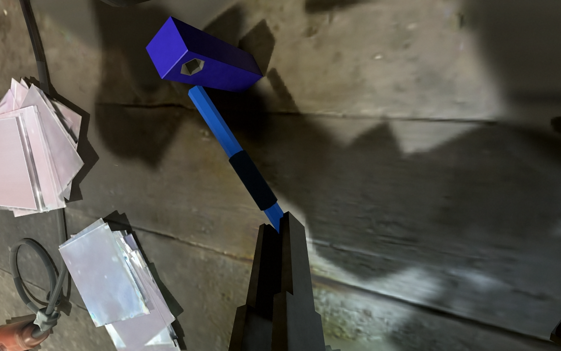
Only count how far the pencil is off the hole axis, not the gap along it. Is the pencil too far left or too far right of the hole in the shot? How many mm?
Left, 4.9 mm
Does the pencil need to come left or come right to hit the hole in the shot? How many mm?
Right, 4.9 mm
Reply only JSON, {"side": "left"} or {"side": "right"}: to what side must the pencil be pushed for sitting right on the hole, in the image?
{"side": "right"}
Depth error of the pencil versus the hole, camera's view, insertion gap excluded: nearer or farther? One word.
nearer
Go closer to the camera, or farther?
Farther.
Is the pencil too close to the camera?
Yes.
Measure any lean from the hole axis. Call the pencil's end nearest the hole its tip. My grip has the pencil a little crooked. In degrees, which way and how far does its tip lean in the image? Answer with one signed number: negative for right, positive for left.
5.7°
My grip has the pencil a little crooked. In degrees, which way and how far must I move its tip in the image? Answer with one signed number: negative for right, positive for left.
-5.7°
